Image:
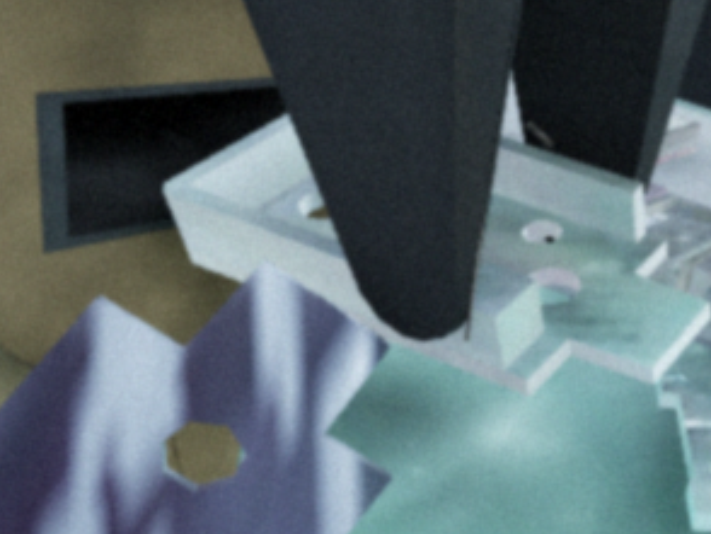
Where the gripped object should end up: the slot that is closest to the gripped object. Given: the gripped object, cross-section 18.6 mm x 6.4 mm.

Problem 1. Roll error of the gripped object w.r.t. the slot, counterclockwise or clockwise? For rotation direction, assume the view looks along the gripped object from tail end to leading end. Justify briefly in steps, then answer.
Across its leading end, its midline runs from (255, 131) to (278, 199)
Matched to the slot, that would run from (267, 127) to (267, 204)
So it's rolled about 20° counterclockwise
=> counterclockwise
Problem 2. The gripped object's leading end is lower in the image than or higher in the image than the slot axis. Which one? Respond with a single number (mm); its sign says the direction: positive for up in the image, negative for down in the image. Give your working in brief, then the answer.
Leading end at (267, 166), slot at (204, 153)
Gap along the axis ≈ 6.0 mm
Pushed straight in, it lands at (210, 142)
Its miss has a component of 12.7 px up in the image
Scale that way ≈ 12.29 px/mm
Offset = 12.7 / 12.29 = 1.0 mm
=> 1.0
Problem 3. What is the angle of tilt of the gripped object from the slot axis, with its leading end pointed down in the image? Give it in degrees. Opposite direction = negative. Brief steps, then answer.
Leading end at (267, 166)
30 mm back along its center line: (589, 283)
If it were straight, that would be at (582, 300)
The difference has a component of 18.3 px up in the image
At about 13.52 px/mm, that's 18.3 / 13.52 = 1.4 mm
Its tail end leans asin(1.4 / 30) = 3° that way, so its leading end points down in the image
=> 3
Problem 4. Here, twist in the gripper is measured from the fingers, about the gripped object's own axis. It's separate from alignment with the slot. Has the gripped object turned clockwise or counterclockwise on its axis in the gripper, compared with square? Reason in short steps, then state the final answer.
Across its leading end, its midline runs from (255, 131) to (278, 199)
Square in the fingers, that would run from (266, 127) to (267, 204)
So it's rolled about 20° counterclockwise
=> counterclockwise
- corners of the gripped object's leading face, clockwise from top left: (153, 188), (342, 82), (359, 148), (184, 259)
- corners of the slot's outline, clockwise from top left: (61, 103), (318, 83), (312, 191), (68, 238)
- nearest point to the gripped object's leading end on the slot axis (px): (261, 178)
